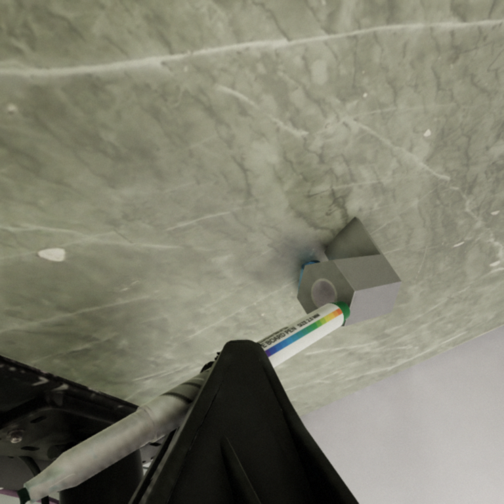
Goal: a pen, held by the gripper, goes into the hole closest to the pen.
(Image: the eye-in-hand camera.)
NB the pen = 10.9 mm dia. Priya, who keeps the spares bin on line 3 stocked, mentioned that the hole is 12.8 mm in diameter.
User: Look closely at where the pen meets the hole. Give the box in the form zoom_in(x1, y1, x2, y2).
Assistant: zoom_in(280, 220, 440, 380)
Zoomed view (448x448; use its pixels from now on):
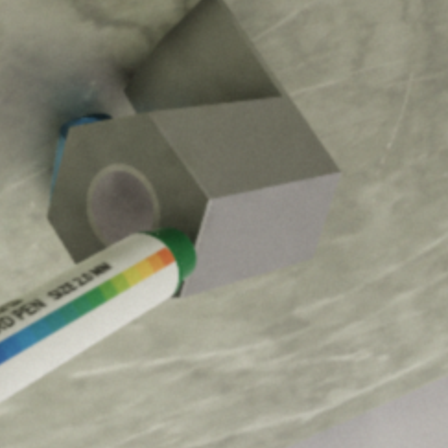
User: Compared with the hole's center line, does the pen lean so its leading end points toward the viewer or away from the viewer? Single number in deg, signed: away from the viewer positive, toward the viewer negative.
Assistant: 2
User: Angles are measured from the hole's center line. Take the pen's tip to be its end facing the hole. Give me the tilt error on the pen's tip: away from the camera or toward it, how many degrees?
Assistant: Away from the camera, 2°
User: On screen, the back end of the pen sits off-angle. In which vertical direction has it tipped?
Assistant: Down
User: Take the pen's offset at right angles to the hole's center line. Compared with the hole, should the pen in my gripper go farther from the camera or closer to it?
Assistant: It should go farther from the camera.
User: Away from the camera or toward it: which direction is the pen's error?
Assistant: Toward the camera.
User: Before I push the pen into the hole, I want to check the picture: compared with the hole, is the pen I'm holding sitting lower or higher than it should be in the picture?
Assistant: lower
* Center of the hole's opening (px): [122, 209]
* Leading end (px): [173, 252]
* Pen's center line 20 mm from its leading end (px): [101, 294]
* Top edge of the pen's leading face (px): [163, 225]
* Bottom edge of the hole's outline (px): [131, 247]
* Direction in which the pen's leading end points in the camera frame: [0.68, -0.20, 0.70]
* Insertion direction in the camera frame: [0.75, -0.06, 0.66]
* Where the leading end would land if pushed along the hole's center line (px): [180, 250]
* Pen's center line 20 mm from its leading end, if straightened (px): [91, 273]
